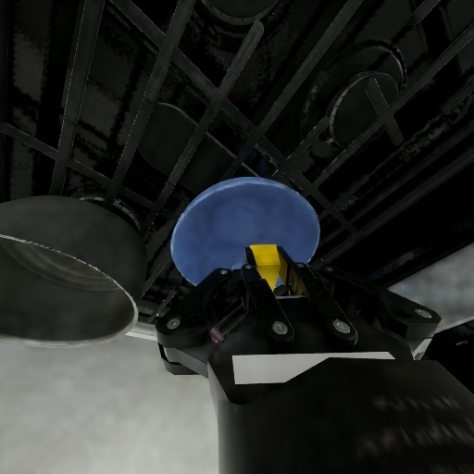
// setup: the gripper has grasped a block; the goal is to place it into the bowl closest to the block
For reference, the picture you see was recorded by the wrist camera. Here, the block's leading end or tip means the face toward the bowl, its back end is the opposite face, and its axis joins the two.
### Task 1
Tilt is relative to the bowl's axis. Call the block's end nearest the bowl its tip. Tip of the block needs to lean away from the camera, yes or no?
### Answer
Yes
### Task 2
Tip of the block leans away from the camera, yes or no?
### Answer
No
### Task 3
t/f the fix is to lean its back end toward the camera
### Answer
true
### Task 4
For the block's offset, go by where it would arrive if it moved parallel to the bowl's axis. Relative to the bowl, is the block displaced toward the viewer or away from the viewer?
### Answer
Away from the viewer
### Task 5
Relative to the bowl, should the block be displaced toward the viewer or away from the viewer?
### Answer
Toward the viewer
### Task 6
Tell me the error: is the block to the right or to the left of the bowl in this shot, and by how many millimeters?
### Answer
To the right, 8.7 millimeters
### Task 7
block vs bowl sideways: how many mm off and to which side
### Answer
8.7 mm, right
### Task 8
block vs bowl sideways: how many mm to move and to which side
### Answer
8.7 mm, left
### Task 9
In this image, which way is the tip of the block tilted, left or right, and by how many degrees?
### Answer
Right, 3 degrees
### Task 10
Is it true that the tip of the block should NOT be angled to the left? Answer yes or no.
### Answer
no
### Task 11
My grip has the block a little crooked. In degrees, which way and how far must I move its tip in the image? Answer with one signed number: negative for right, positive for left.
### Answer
3°
